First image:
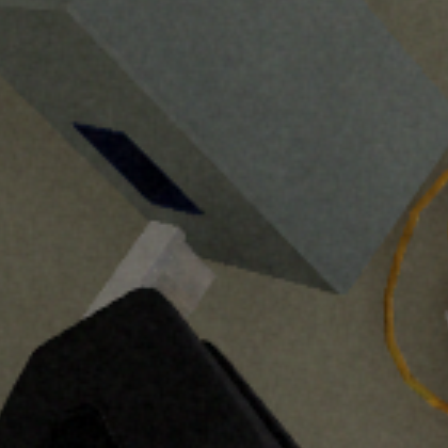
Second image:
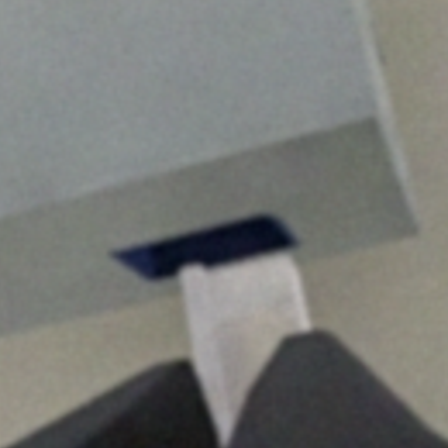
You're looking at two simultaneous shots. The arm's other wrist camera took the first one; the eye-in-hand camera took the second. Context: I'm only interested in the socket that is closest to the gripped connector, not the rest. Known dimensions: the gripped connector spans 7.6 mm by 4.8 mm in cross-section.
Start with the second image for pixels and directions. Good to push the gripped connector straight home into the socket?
No. Roll the gripped connector 3 deg counterclockwise, as seen from its rear end. Move the gripped connector 2 mm left and 10 mm to the far side. Then push it straight in.

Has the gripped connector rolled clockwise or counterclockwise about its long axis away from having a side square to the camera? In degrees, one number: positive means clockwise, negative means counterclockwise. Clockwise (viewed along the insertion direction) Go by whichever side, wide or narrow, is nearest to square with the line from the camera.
-9

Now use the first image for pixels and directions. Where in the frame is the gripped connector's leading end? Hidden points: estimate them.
(187, 245)

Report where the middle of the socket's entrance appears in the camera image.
(138, 169)

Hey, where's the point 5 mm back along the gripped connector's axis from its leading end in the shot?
(159, 286)

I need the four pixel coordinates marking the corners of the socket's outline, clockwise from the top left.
(74, 125), (125, 135), (202, 213), (150, 201)

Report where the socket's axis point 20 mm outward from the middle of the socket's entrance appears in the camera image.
(20, 327)

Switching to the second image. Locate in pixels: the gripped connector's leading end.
(238, 265)

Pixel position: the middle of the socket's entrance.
(208, 249)

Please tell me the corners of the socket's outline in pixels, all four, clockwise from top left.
(114, 252), (268, 213), (294, 246), (155, 280)

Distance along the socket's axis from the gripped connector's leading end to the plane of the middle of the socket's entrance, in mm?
5 mm

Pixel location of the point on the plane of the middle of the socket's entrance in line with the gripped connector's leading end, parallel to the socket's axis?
(227, 203)

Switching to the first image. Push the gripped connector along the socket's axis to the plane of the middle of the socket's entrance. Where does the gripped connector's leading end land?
(215, 207)
